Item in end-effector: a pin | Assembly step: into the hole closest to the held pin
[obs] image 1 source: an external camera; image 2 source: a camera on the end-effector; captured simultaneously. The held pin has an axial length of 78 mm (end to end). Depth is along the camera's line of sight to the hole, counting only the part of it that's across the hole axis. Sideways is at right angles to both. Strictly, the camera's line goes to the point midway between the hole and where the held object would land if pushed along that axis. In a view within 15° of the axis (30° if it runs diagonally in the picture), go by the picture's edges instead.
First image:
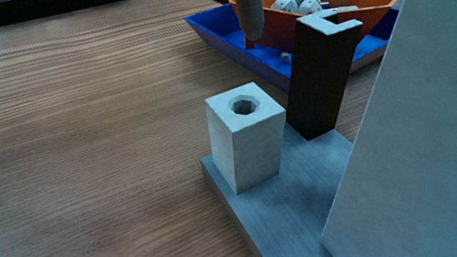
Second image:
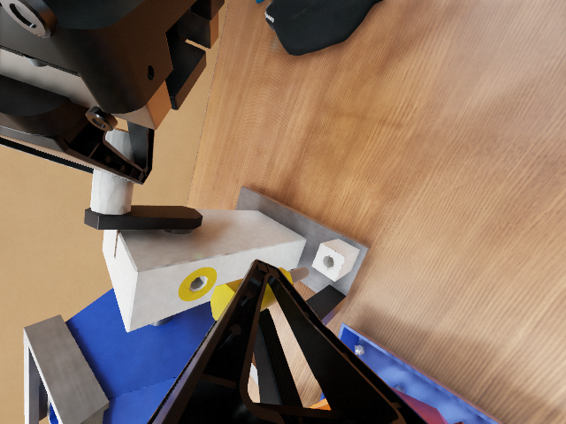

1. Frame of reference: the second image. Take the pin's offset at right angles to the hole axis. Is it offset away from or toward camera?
Away
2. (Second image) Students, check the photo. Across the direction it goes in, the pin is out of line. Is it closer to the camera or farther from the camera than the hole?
Farther
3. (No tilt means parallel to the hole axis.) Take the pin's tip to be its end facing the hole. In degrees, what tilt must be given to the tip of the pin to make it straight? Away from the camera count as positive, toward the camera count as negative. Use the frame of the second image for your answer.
-8°
